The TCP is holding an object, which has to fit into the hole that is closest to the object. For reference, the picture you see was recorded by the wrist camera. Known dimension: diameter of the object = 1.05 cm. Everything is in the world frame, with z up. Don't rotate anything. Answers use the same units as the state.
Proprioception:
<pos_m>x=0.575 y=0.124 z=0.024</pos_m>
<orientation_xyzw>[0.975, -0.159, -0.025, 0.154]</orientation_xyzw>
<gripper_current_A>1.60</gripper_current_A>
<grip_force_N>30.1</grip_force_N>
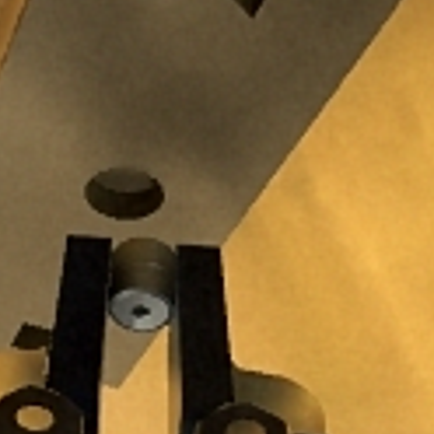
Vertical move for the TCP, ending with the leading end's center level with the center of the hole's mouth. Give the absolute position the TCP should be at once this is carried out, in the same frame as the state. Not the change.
x=0.575 y=0.124 z=0.006
